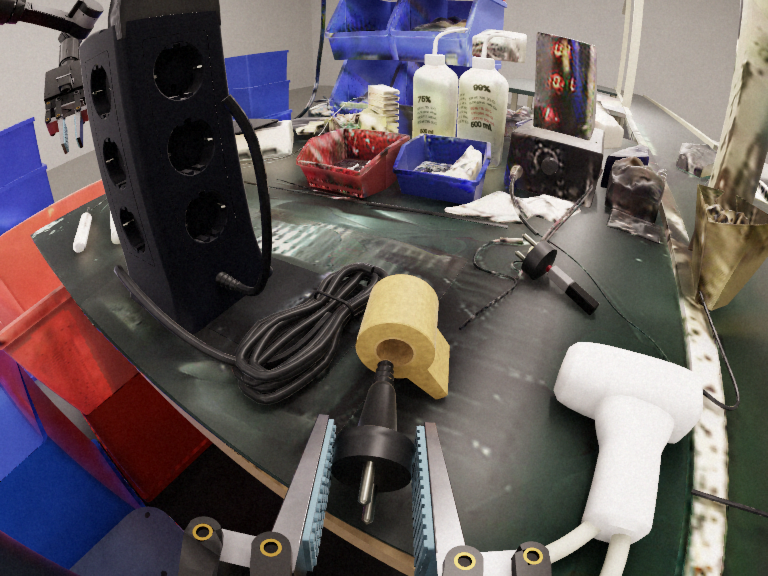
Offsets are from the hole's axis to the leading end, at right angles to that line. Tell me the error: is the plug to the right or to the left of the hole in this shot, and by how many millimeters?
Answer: To the left, 3.4 millimeters
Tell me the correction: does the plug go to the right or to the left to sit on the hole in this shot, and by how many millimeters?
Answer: To the right, 3.4 millimeters
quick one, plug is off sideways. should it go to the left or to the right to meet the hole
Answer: to the right
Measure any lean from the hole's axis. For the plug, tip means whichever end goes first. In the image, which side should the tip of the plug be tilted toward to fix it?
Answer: Right
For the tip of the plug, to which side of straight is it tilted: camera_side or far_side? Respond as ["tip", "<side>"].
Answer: ["tip", "far_side"]
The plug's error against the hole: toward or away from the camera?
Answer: Away
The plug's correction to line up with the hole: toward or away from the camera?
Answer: Toward
